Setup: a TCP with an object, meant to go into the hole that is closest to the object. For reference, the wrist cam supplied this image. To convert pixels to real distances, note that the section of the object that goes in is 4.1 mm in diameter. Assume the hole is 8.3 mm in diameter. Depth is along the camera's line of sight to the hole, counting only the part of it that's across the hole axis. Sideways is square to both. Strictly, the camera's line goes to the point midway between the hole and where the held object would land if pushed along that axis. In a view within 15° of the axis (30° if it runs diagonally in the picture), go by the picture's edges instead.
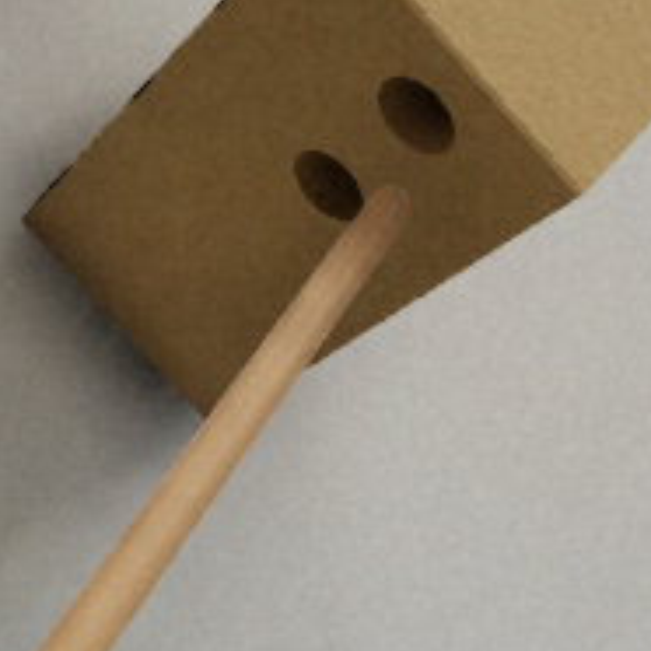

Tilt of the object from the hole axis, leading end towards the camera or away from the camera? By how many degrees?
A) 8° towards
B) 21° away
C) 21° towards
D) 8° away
D
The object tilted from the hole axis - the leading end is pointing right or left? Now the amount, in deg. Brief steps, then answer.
Leading end at (397, 195)
50 mm back along its center line: (116, 591)
If it were straight, that would be at (35, 566)
The difference has a component of 73.0 px right
At about 12.31 px/mm, that's 73.0 / 12.31 = 5.9 mm
Its rear end leans asin(5.9 / 50) = 7° that way, so its leading end points left
Answer: Left, 7°
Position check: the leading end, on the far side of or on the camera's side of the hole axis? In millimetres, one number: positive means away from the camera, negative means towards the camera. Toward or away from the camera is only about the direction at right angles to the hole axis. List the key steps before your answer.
Leading end at (397, 195), hole at (416, 116)
Gap along the axis ≈ 4.1 mm
Pushed straight in, it lands at (425, 167)
Its miss has a component of 29.4 px away from the camera
Scale that way ≈ 6.71 px/mm
Offset = 29.4 / 6.71 = 4.4 mm
Answer: 4.4
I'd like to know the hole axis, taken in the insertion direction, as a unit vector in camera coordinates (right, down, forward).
[0.65, -0.69, 0.33]
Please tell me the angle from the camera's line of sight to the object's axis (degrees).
49°
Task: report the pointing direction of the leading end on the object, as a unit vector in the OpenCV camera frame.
[0.52, -0.73, 0.44]
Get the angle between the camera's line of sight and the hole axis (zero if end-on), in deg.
54°
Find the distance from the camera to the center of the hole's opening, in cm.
20.6 cm
